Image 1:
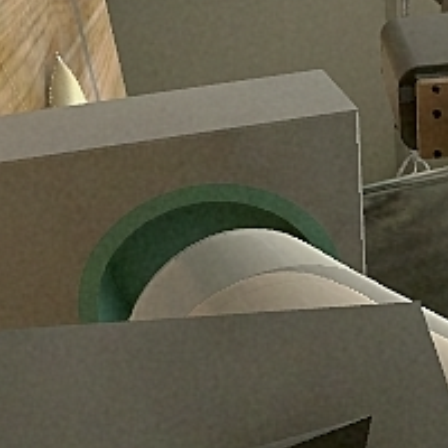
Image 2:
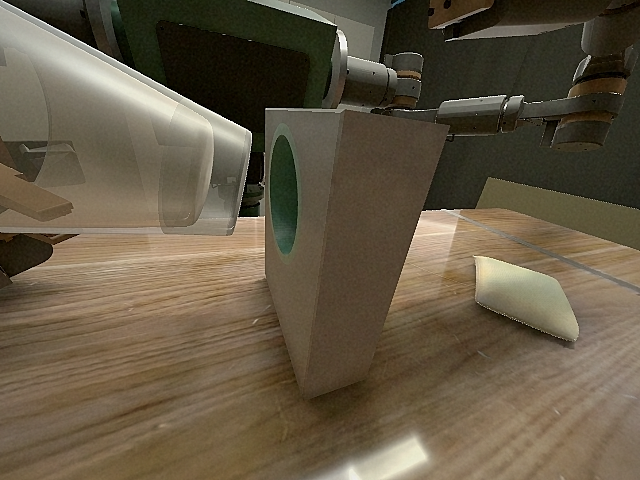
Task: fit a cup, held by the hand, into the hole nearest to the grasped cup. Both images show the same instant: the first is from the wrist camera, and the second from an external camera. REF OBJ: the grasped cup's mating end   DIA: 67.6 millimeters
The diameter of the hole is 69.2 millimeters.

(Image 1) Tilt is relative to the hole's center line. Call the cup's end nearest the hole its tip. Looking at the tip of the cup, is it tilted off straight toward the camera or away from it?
Away

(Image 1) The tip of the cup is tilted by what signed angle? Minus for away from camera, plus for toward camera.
-6°

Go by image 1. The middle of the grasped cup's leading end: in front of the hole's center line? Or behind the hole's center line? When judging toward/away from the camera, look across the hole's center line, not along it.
in front

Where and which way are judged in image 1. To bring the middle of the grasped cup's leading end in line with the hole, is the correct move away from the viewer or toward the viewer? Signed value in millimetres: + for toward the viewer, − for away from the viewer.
-6.9

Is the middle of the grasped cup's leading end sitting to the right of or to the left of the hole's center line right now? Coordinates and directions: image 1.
right

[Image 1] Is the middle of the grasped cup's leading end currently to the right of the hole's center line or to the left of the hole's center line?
right

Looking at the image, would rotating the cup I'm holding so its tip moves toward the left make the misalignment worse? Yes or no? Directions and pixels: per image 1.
Yes

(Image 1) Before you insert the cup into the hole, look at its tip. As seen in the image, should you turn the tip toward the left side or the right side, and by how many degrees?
The right side, 13 degrees

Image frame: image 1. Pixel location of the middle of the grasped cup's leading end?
(235,331)

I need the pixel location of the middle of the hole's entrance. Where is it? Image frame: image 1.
(213,303)

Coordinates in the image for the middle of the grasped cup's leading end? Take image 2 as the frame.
(241,185)

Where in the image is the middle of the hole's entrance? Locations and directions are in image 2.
(280,197)

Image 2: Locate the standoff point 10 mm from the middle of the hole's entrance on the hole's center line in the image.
(263,197)

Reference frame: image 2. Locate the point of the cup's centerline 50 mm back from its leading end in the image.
(136,159)

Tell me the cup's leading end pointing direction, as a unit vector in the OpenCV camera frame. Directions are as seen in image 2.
[0.91, 0.17, 0.39]

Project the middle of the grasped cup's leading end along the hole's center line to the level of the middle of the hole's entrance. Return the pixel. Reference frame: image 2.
(278,186)

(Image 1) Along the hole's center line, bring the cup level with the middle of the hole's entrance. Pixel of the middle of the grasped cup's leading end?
(228,282)
